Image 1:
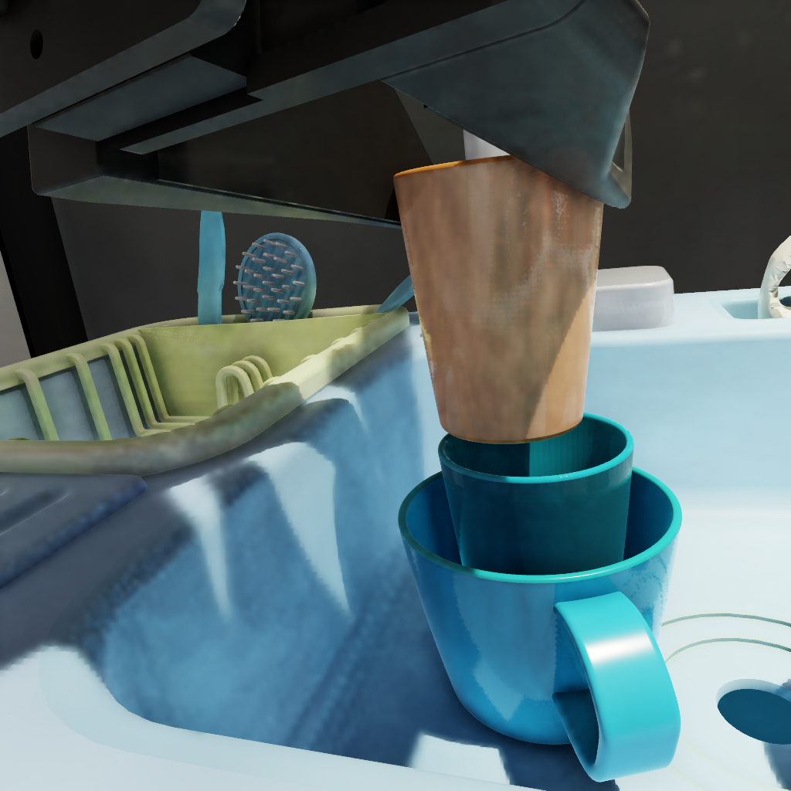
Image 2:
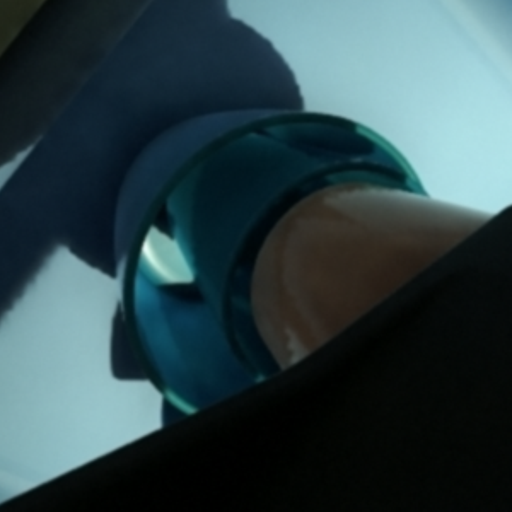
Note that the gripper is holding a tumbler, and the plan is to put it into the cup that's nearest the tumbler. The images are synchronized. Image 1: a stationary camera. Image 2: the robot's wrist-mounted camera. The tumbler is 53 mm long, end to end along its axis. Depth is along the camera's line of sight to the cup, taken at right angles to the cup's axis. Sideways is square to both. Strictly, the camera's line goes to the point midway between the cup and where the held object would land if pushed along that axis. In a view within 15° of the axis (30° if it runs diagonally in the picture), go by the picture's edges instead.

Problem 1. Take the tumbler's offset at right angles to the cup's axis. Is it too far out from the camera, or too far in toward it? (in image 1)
Too far out from the camera, 2 mm.
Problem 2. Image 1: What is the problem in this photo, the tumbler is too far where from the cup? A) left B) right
A
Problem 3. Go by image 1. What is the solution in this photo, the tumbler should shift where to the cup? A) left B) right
B
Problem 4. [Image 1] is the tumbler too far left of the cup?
yes
